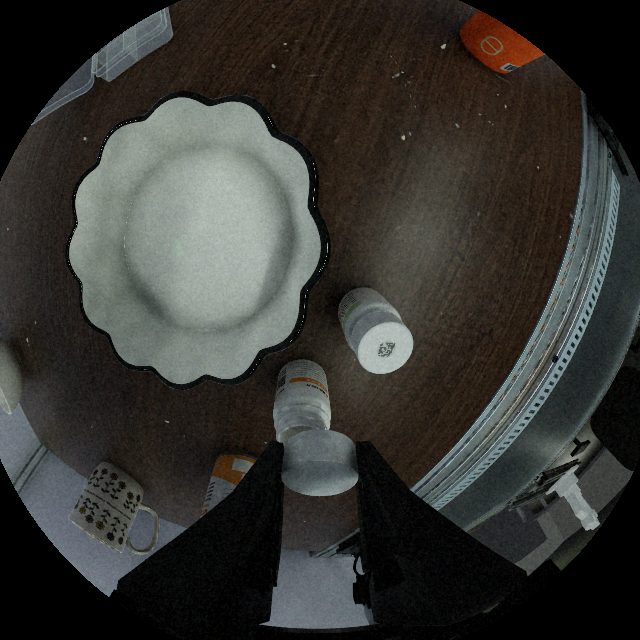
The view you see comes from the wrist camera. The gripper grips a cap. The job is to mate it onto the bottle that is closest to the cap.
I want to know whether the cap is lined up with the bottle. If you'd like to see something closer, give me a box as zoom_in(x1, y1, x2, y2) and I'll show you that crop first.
zoom_in(260, 350, 410, 500)
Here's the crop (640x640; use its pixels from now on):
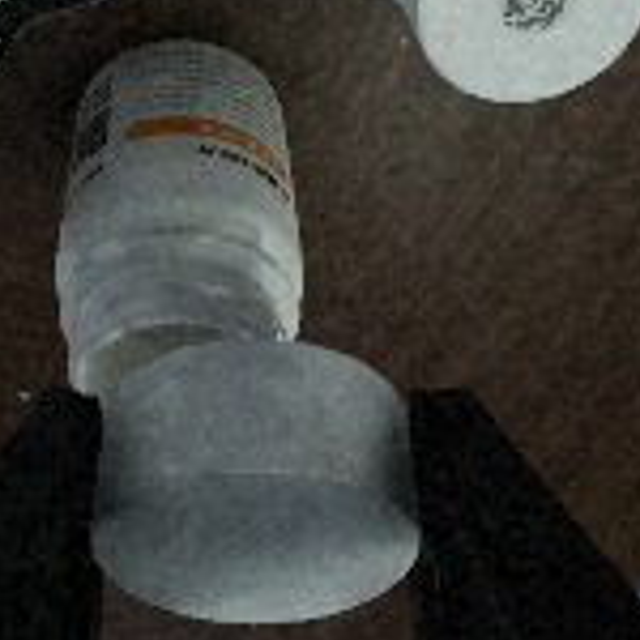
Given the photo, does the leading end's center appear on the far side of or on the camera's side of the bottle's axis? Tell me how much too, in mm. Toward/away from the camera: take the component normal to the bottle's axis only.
13 mm to the camera's side
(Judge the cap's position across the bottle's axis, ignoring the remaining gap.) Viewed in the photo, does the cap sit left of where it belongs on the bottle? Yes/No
No
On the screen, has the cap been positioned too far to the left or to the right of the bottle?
It has been positioned too far to the right.
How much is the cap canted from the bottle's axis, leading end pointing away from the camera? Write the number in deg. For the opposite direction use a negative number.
0
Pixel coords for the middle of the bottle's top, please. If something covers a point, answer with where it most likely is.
(179, 386)
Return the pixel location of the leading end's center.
(255, 432)
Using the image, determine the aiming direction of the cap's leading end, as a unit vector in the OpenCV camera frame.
[0.00, -0.38, 0.93]
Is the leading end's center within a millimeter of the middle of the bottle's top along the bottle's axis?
no
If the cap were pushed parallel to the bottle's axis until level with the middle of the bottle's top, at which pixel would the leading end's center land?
(246, 312)
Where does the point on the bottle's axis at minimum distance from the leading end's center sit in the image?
(180, 503)
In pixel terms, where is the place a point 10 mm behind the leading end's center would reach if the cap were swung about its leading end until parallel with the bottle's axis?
(261, 515)
